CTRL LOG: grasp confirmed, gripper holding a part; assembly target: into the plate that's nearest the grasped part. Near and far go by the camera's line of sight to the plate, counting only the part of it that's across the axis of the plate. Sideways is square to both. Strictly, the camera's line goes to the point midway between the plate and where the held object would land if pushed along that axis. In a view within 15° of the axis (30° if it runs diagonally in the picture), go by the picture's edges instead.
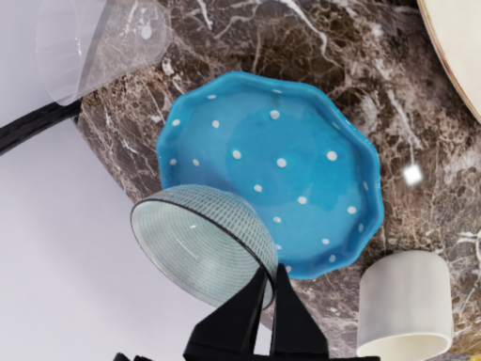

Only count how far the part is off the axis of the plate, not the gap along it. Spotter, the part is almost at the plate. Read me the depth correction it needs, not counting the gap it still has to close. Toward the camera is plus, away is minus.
+15 mm

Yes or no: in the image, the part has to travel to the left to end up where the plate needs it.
No

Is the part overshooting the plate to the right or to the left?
left

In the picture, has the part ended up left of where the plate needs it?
Yes
